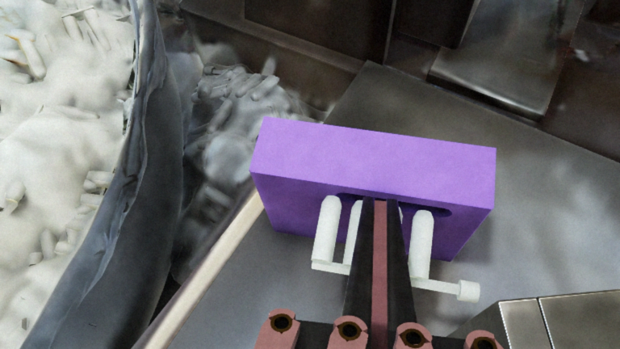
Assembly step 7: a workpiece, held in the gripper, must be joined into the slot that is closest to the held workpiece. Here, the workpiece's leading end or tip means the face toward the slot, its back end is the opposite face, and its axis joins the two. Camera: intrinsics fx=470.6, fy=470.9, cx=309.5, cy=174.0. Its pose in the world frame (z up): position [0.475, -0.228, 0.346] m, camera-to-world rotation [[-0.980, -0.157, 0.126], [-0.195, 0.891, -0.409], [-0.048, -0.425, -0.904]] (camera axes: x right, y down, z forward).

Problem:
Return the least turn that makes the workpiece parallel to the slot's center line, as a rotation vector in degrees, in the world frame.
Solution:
[3, 0, 0]

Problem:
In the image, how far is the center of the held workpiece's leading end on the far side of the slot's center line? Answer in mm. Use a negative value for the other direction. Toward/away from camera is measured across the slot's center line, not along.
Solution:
+1.1

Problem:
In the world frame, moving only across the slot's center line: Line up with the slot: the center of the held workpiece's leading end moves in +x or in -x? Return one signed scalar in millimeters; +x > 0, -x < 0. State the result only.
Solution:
-6.1

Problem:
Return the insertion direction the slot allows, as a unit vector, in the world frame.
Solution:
[0.00, -1.00, 0.00]

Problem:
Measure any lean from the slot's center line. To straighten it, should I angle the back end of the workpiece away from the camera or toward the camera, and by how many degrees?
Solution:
Toward the camera, 3 degrees

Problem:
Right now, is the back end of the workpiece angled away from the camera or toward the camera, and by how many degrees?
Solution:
Away from the camera, 3 degrees
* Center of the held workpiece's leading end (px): [378, 205]
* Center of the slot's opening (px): [392, 204]
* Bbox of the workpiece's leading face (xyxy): [324, 193, 434, 216]
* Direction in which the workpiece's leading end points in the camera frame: [0.19, -0.91, 0.36]

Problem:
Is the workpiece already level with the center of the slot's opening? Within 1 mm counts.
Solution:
Yes
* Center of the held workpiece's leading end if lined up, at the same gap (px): [392, 206]
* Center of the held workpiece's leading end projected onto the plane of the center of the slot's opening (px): [378, 203]
